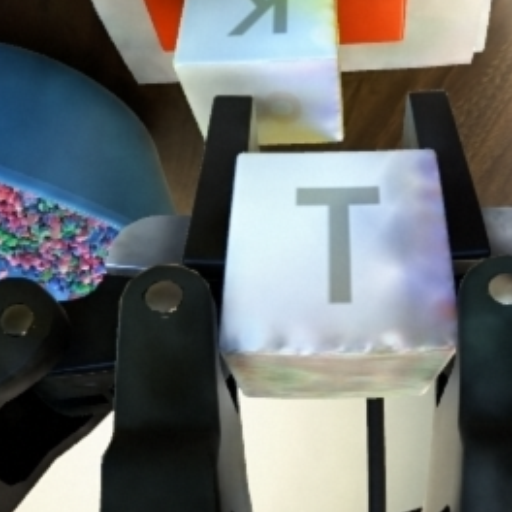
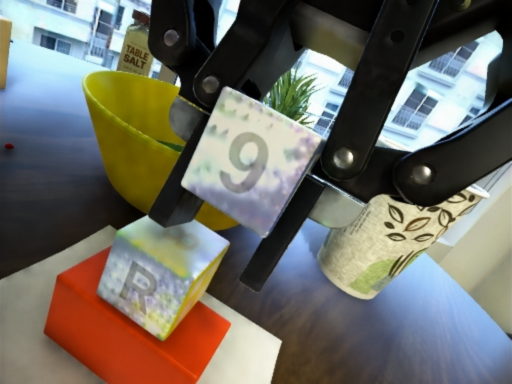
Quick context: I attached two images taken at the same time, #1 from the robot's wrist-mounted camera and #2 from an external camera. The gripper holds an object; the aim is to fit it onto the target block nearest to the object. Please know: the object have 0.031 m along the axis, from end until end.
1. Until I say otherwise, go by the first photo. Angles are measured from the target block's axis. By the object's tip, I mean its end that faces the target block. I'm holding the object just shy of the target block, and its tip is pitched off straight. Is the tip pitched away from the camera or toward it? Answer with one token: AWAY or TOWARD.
AWAY

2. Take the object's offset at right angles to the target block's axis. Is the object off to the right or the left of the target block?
It's off to the right.

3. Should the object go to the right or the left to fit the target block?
It should go to the left.

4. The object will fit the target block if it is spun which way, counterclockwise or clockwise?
counterclockwise

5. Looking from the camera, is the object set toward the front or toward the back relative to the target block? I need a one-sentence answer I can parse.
It is set toward the front.
